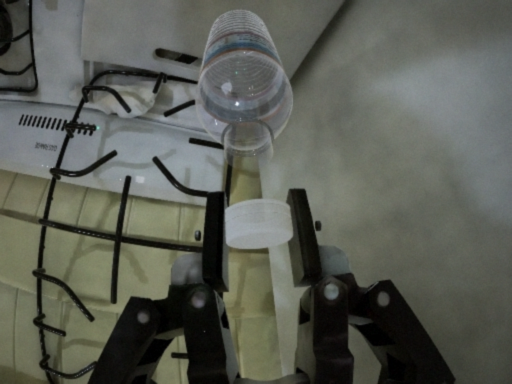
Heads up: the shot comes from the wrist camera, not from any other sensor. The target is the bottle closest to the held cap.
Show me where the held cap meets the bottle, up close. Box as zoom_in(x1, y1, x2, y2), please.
zoom_in(130, 120, 320, 310)
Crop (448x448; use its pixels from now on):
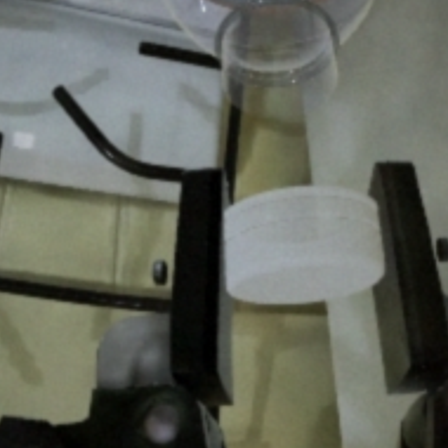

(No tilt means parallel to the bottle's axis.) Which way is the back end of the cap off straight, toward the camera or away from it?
Away from the camera, by 5°.

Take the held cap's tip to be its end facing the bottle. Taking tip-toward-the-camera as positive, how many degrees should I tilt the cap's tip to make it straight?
-5 degrees

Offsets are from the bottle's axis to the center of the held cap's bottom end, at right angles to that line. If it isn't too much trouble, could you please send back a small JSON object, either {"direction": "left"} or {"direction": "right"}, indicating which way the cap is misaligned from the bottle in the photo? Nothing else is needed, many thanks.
{"direction": "right"}

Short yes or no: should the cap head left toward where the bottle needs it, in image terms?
Yes
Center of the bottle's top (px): (277,47)
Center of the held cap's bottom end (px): (298,220)
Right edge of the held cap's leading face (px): (377,211)
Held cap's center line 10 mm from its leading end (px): (304,273)
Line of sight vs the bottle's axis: 45 deg
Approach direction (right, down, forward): [-0.09, -0.84, 0.53]
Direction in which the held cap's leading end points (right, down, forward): [-0.10, -0.89, 0.45]
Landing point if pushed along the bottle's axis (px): (281,47)
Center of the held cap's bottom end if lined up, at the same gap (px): (293,220)
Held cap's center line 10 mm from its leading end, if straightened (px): (303,272)
